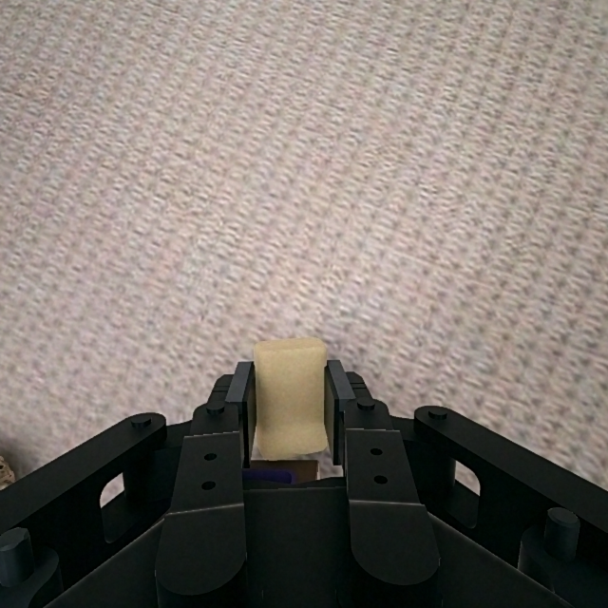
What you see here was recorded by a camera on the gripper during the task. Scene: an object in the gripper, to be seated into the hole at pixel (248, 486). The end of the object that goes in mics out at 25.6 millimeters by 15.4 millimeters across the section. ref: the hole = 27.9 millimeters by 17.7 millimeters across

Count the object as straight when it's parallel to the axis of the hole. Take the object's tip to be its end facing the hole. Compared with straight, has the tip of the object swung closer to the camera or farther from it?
farther
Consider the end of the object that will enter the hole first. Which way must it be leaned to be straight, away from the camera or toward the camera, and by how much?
Toward the camera, 2°
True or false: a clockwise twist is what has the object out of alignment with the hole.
False
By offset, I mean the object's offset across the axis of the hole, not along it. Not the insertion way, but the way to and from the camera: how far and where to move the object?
19.6 mm closer to the camera
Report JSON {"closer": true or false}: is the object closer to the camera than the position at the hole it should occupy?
{"closer": false}
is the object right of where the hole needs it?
yes
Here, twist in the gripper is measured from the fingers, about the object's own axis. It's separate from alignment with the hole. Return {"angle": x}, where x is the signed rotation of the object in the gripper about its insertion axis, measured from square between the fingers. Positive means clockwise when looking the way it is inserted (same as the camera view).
{"angle": -15}
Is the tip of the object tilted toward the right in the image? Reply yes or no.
no
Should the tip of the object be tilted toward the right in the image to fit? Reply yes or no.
yes
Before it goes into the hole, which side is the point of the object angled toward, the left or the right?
It's angled toward the left.
